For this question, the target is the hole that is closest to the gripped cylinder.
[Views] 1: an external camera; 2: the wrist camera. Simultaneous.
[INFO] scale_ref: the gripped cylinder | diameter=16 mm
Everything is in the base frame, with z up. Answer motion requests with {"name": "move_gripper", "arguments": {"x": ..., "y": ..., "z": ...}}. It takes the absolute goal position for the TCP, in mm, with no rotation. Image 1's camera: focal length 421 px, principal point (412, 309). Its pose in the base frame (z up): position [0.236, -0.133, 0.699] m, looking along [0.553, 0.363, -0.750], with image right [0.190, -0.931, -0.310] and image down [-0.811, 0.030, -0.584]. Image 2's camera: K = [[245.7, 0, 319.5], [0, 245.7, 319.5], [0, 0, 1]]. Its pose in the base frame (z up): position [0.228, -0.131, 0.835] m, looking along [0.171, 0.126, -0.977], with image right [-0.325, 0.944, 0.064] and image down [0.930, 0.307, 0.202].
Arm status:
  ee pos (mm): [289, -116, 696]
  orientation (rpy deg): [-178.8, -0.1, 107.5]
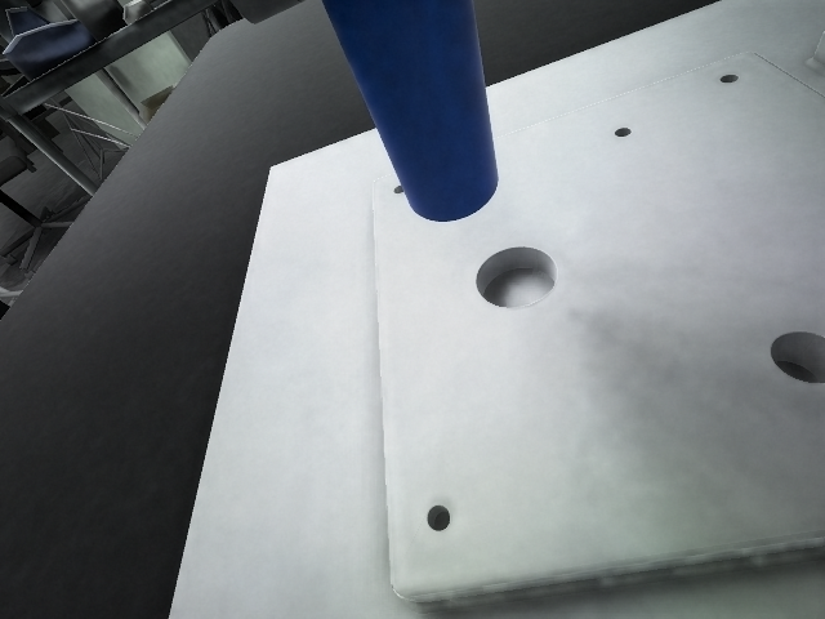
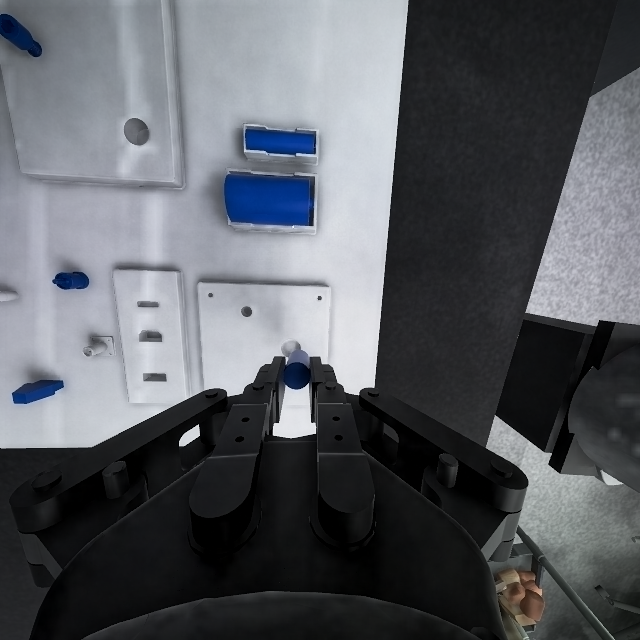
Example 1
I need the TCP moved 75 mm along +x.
{"name": "move_gripper", "arguments": {"x": 364, "y": -116, "z": 696}}
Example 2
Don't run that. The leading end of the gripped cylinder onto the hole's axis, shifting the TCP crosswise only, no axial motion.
{"name": "move_gripper", "arguments": {"x": 291, "y": -123, "z": 696}}
